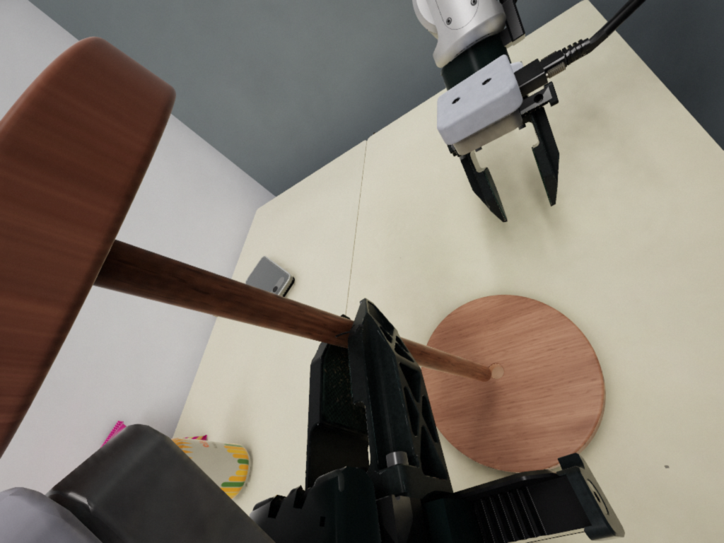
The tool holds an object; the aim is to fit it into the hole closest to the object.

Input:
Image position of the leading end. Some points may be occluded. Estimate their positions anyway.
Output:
(483, 373)
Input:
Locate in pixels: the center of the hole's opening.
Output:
(495, 370)
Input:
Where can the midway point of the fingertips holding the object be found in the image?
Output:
(354, 309)
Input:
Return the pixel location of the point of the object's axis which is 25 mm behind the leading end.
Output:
(470, 369)
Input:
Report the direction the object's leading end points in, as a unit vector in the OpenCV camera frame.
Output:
[0.66, 0.34, 0.67]
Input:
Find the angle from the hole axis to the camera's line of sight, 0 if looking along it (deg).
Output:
21
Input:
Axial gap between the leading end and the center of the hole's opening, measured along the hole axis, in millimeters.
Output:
35.7 mm
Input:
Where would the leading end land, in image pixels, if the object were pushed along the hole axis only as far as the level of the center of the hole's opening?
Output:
(498, 384)
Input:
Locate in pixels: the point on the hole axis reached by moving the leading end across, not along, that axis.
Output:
(481, 359)
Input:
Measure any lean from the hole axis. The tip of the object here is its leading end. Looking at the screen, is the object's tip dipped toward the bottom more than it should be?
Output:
No
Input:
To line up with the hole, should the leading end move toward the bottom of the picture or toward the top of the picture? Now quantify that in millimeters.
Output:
10.9 mm up
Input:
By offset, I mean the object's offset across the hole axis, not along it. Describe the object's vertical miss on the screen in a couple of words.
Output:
Too far down
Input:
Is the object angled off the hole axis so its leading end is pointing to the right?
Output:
yes
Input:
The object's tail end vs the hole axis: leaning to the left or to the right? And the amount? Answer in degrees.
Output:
5° left
